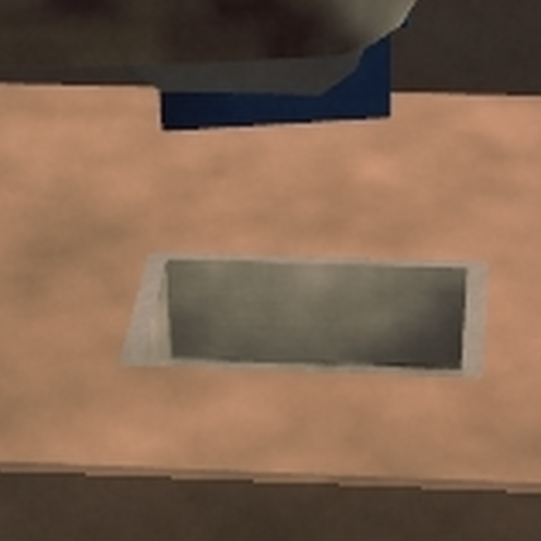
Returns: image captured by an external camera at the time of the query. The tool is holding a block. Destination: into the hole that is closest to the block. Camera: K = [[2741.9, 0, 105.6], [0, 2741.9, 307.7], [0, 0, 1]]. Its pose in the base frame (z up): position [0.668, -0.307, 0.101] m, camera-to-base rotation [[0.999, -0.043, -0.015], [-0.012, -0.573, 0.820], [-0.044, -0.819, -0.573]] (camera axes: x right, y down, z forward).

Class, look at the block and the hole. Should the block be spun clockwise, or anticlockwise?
clockwise
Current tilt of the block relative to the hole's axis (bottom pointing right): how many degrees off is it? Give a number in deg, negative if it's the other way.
1
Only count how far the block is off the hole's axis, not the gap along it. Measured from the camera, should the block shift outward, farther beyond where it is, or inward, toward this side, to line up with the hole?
Outward
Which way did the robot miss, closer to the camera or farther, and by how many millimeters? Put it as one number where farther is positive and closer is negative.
-2 mm
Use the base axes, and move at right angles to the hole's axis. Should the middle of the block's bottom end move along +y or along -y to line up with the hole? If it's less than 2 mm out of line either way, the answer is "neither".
neither
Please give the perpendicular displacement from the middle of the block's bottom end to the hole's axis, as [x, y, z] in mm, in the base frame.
[2.6, 1.5, 0.0]
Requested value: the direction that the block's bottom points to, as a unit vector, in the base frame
[0.02, 0.00, -1.00]
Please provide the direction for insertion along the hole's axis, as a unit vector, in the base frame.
[0.00, 0.00, -1.00]
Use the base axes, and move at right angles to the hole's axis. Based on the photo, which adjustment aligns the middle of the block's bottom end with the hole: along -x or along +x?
+x
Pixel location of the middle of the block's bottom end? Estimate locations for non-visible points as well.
[275, 104]
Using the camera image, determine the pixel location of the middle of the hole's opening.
[307, 312]
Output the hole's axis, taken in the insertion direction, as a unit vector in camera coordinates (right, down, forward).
[0.04, 0.82, 0.57]
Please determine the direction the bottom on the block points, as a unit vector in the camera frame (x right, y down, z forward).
[0.07, 0.82, 0.57]
